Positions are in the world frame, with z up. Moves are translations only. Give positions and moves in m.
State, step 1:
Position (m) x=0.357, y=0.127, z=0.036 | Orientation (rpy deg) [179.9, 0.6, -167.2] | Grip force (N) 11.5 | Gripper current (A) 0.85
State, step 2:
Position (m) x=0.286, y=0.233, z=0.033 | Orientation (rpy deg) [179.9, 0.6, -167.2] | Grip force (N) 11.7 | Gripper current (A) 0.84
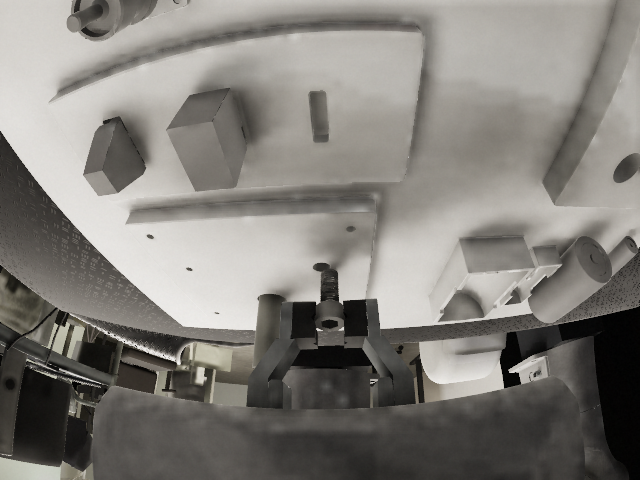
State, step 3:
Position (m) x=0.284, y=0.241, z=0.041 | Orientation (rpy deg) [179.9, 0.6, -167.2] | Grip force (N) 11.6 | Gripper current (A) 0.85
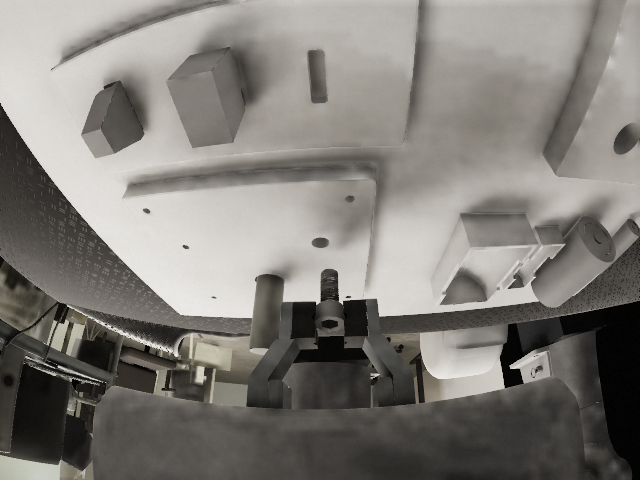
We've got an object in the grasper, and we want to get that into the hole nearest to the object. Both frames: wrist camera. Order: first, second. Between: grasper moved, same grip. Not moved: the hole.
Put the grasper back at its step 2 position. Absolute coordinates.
x=0.286, y=0.233, z=0.033

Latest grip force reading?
11.6 N
